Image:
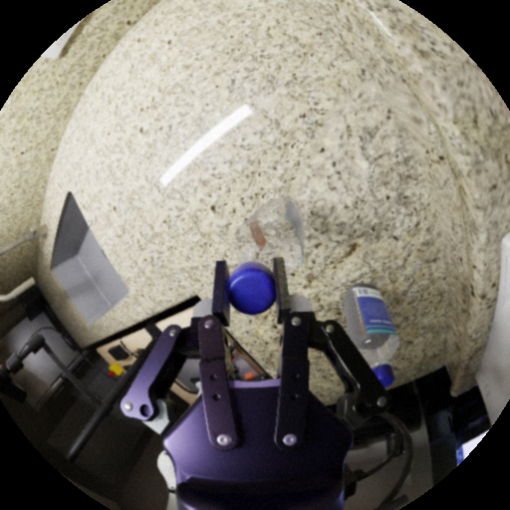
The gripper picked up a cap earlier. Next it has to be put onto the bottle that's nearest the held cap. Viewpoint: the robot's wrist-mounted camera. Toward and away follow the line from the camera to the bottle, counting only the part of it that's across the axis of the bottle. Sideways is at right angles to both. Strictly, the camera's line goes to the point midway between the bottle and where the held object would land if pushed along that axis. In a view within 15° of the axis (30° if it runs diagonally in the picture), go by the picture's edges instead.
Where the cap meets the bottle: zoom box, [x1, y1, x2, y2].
[200, 230, 300, 330]
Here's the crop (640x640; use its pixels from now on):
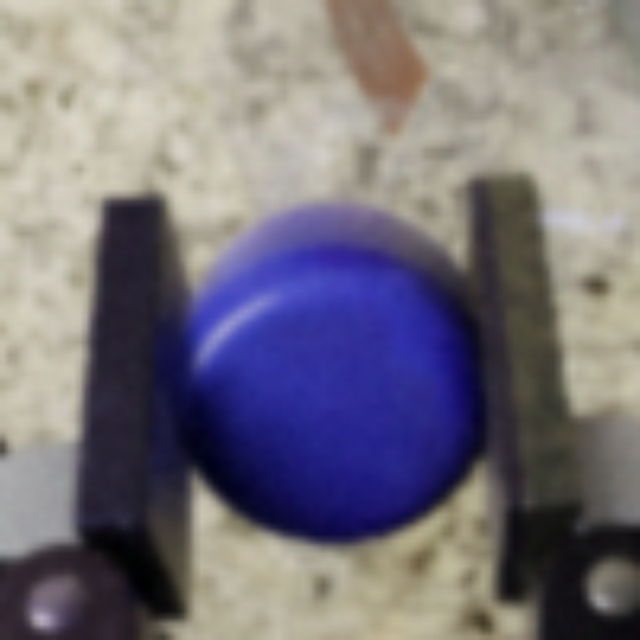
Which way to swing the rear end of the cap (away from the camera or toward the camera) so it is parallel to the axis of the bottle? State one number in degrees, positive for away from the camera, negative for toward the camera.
16
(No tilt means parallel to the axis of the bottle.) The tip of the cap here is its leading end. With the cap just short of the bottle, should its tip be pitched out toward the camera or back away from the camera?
Out toward the camera
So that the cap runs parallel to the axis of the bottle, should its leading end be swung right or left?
Right
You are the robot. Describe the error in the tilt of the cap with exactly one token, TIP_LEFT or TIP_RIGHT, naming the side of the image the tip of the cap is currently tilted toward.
TIP_LEFT
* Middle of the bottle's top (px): (386, 231)
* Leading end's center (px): (335, 342)
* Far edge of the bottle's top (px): (344, 323)
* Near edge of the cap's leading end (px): (388, 210)
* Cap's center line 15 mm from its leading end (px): (333, 399)
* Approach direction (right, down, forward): [0.23, -0.41, 0.88]
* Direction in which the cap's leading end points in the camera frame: [0.00, -0.23, 0.97]
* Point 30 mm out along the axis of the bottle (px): (324, 366)
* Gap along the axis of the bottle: 26 mm
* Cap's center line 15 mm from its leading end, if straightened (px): (297, 425)
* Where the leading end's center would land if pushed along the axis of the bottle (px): (387, 228)
